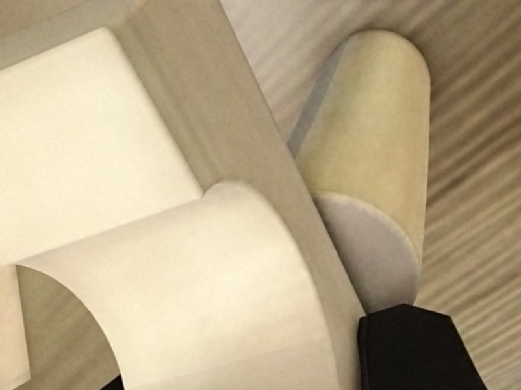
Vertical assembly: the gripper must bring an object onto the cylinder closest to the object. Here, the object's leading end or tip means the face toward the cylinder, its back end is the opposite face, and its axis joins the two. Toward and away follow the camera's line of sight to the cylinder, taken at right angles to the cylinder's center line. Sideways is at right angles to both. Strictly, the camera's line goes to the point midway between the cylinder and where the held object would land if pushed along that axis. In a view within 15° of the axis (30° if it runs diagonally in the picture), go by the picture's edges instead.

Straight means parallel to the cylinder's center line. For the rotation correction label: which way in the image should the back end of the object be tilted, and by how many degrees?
Left, 5°

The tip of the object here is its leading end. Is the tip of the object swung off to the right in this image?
No.

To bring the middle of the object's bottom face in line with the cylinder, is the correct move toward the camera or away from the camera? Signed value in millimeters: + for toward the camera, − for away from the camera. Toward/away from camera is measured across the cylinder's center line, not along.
-6.3

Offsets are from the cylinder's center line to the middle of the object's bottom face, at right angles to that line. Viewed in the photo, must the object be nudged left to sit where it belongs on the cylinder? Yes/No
No

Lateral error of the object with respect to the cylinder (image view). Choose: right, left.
Left

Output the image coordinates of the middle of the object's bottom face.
(211, 216)

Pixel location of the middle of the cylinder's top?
(323, 280)

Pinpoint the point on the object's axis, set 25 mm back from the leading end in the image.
(165, 338)

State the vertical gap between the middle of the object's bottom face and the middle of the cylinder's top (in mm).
3.9 mm

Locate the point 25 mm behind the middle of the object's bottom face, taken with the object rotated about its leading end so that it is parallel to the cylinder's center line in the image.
(142, 335)

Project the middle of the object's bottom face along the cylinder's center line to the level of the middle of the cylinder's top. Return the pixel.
(219, 203)
